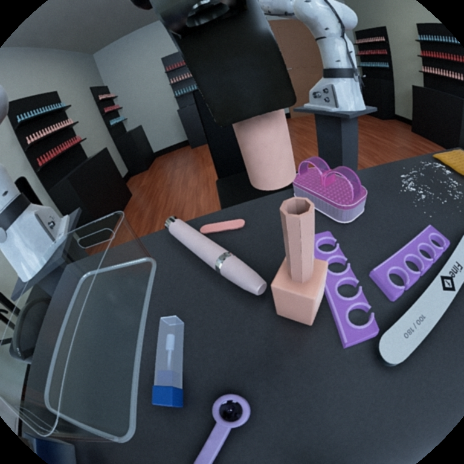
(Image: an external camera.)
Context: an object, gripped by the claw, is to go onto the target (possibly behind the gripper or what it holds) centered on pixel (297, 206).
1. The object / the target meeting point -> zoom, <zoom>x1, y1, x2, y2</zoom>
<zoom>200, 100, 380, 280</zoom>
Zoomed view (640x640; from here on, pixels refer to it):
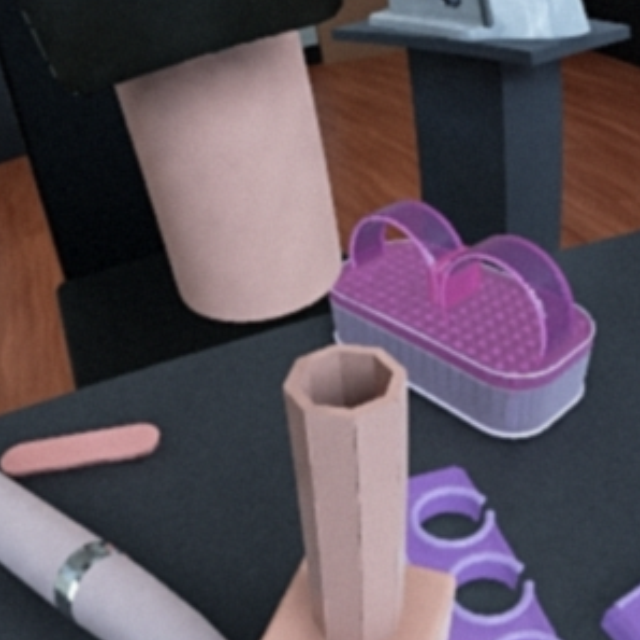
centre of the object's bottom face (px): (259, 270)
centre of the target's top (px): (345, 378)
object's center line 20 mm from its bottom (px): (217, 98)
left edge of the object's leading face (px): (178, 284)
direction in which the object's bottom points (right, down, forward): [0.30, 0.65, 0.69]
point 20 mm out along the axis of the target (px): (325, 208)
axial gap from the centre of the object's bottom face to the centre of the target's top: 11 mm
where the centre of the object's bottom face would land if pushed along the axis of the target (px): (274, 356)
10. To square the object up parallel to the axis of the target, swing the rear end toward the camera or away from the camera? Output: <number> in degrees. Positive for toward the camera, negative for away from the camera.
-6
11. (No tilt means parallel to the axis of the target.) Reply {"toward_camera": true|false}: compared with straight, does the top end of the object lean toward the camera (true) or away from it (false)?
{"toward_camera": true}
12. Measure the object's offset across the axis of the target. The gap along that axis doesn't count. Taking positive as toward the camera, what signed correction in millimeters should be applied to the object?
+6 mm
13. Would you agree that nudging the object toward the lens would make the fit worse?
No
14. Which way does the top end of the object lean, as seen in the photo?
Left
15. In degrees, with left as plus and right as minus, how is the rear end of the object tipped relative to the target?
+2°
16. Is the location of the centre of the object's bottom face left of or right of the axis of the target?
left
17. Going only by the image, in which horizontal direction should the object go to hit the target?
Rightward
